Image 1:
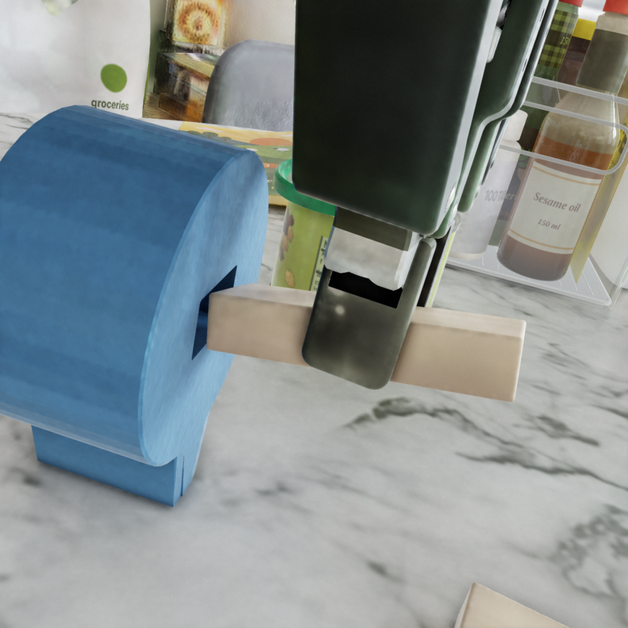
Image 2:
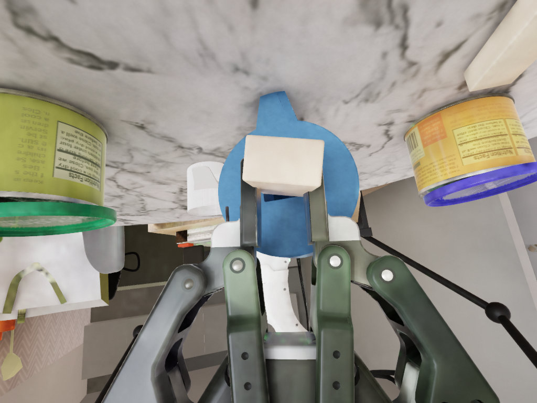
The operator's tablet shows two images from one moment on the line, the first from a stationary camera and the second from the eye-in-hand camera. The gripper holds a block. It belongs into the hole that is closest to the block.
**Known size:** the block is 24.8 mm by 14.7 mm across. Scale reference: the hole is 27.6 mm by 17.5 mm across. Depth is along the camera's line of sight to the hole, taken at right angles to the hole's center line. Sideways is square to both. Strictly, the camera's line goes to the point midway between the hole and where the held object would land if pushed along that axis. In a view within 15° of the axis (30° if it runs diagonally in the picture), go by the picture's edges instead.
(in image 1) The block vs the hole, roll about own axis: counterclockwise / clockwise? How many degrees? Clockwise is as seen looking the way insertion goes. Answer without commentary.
13 deg clockwise
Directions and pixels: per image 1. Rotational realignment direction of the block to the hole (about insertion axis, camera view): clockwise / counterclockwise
counterclockwise
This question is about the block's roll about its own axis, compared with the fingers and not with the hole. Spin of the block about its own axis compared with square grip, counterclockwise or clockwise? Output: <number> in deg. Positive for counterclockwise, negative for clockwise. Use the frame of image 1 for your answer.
-7
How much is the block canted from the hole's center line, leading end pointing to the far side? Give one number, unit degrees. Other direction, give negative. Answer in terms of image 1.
12
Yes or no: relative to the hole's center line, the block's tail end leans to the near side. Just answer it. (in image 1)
yes
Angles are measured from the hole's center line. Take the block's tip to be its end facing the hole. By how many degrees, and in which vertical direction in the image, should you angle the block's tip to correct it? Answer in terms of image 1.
7° up
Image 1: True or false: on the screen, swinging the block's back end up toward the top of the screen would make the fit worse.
True
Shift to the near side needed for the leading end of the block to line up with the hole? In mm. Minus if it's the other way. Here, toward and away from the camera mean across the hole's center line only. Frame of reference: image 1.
0
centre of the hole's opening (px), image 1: [215, 310]
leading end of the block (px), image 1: [228, 314]
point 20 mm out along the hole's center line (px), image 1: [285, 331]
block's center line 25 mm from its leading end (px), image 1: [316, 327]
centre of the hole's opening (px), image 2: [284, 184]
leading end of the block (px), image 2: [283, 183]
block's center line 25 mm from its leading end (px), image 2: [283, 178]
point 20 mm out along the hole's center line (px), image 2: [279, 174]
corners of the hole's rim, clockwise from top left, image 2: [261, 175], [305, 167], [309, 194], [264, 202]
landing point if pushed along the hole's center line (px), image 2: [284, 184]
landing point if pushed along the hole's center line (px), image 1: [215, 310]
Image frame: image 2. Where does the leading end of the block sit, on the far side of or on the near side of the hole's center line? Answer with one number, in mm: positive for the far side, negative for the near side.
0
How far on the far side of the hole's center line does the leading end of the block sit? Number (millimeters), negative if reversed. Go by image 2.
0
